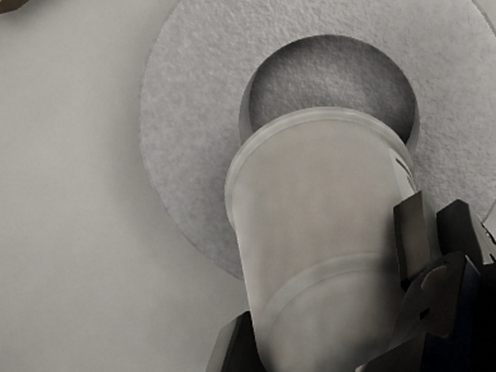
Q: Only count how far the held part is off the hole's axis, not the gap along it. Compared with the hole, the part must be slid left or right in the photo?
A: Right

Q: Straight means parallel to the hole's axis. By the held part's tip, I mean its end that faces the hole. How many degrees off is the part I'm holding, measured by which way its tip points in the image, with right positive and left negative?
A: -9°

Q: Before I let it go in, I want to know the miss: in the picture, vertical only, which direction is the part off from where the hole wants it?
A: Down

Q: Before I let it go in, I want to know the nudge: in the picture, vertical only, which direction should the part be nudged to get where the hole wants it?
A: Up

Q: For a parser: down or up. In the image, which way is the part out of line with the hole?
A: down

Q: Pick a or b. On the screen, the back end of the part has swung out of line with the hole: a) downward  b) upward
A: a

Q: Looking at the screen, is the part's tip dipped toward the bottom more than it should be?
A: No

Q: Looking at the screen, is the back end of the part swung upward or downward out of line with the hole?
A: downward
